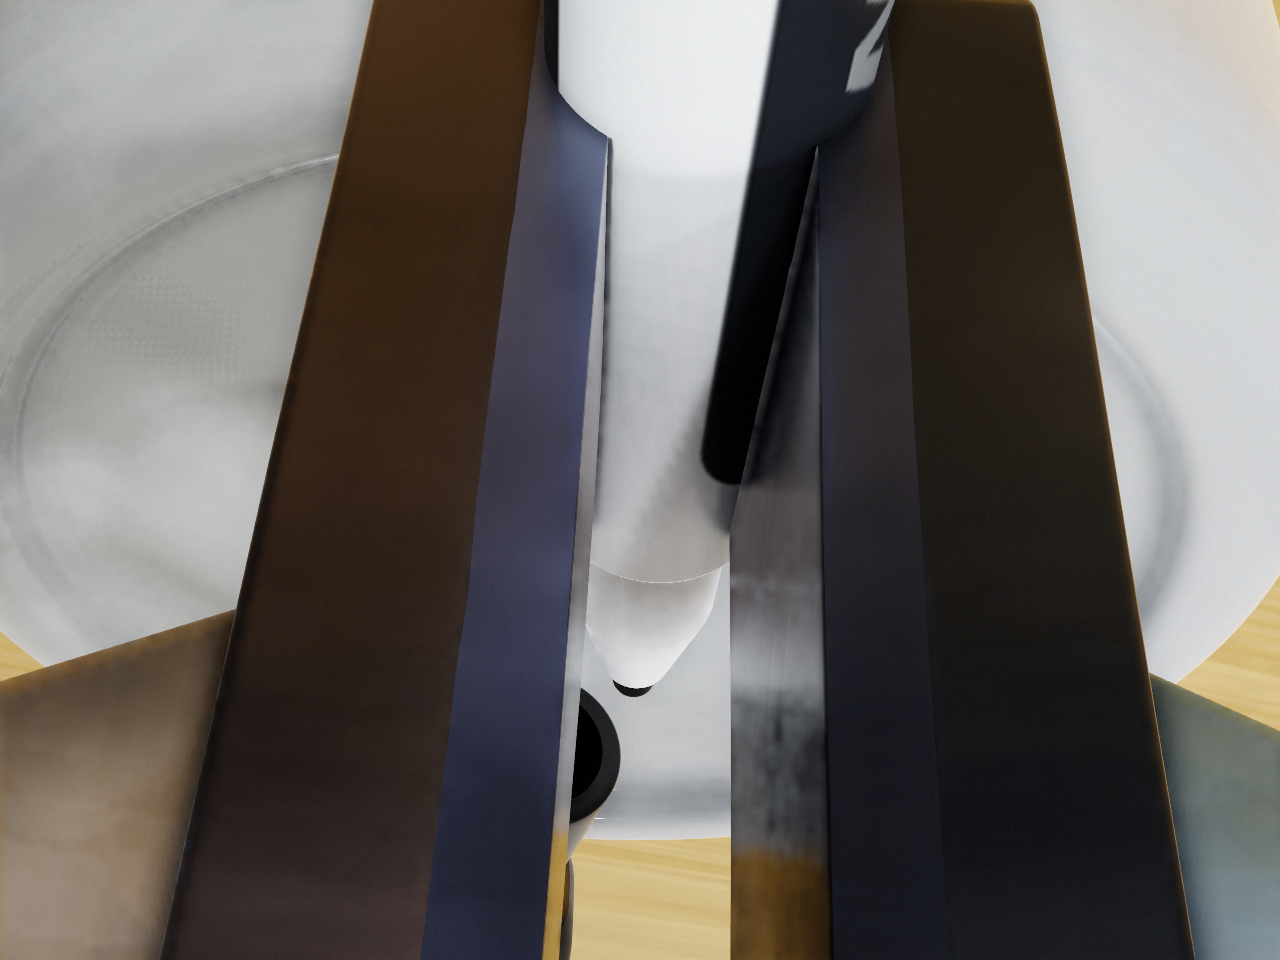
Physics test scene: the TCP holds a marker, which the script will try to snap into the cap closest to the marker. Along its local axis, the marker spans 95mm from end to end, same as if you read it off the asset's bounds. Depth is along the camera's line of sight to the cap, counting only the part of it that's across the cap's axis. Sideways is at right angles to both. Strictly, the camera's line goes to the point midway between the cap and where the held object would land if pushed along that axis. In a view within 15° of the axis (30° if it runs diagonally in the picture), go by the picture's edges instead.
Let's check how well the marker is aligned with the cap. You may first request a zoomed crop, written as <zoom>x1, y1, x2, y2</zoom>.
<zoom>410, 230, 1070, 890</zoom>
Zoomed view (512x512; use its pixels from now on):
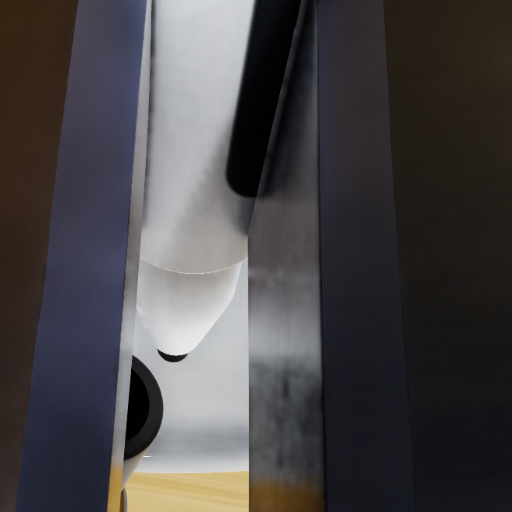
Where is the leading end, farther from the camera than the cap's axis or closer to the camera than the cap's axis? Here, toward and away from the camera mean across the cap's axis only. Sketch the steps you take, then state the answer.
Leading end at (172, 356), cap at (101, 399)
Gap along the axis ≈ 5.8 mm
Pushed straight in, it lands at (151, 391)
Its miss has a component of 31.4 px farther from the camera
Scale that way ≈ 11.66 px/mm
Offset = 31.4 / 11.66 = 2.7 mm
So: Farther
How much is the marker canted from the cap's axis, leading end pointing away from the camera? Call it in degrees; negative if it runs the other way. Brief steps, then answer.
Leading end at (172, 356)
30 mm back along its center line: (202, 106)
If it were straight, that would be at (325, 92)
The difference has a component of 60.3 px closer to the camera
At about 13.74 px/mm, that's 60.3 / 13.74 = 4.4 mm
Its back end leans asin(4.4 / 30) = 8° that way, so its leading end points farther from the camera
So: 8
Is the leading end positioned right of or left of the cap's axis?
Right
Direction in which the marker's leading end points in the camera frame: [-0.06, 0.54, 0.84]
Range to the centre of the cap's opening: 8.7 cm
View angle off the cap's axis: 28°
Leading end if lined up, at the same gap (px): (119, 364)
